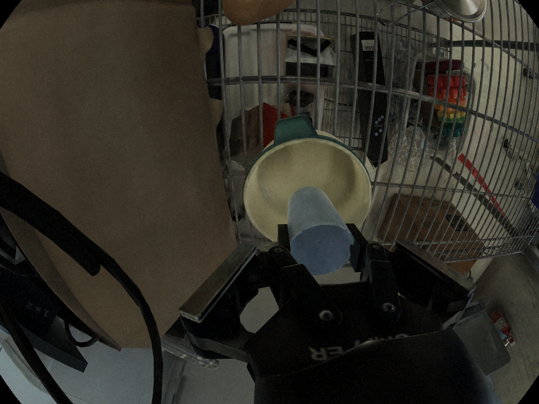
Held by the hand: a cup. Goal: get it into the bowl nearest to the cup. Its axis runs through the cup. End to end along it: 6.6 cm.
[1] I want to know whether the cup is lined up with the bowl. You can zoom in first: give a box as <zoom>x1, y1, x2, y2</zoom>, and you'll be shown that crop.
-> <zoom>200, 110, 400, 310</zoom>
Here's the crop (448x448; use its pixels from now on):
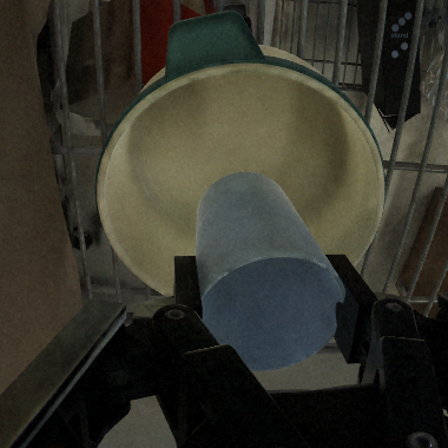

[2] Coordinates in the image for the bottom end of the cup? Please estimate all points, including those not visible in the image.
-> (242, 211)

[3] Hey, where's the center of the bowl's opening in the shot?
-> (243, 210)

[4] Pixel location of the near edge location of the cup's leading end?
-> (238, 170)

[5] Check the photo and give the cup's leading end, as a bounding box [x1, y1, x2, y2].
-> [196, 170, 286, 249]

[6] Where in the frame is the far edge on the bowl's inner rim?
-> (250, 312)

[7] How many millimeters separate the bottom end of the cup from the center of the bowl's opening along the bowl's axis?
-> 2.1 mm

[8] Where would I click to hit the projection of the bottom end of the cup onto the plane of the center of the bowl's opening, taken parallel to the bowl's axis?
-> (242, 209)

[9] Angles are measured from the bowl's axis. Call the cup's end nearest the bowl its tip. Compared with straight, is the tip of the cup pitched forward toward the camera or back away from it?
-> The tip is pitched back away from the camera.

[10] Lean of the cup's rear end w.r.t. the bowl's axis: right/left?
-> right
